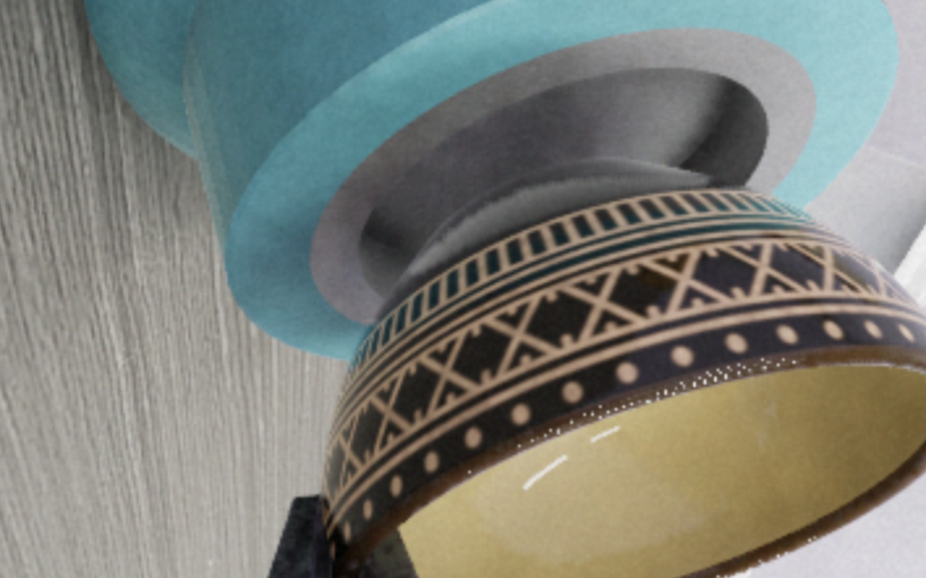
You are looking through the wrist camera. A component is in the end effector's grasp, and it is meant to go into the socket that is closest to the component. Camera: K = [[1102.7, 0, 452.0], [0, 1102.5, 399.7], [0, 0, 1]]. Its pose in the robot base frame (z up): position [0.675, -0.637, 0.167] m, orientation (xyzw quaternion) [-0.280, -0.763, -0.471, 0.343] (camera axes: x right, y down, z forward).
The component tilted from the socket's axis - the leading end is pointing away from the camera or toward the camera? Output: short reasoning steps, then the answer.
Leading end at [547, 247]
50 mm back along its center line: [630, 475]
If it were straight, that would be at [632, 483]
The difference has a component of 6.7 px toward the camera
At about 1.29 px/mm, that's 6.7 / 1.29 = 5.2 mm
Its rear end leans asin(5.2 / 50) = 6° that way, so its leading end points away from the camera
Answer: Away
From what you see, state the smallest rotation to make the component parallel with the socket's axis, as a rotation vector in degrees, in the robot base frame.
[-5, -1, 4]
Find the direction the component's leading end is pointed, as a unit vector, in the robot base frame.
[-0.60, 0.03, -0.80]
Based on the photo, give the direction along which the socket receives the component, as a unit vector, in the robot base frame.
[-0.59, -0.08, -0.80]
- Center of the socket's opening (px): [563, 210]
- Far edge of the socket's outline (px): [589, 289]
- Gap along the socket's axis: 5.9 mm
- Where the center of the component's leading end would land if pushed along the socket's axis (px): [538, 222]
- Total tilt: 6°
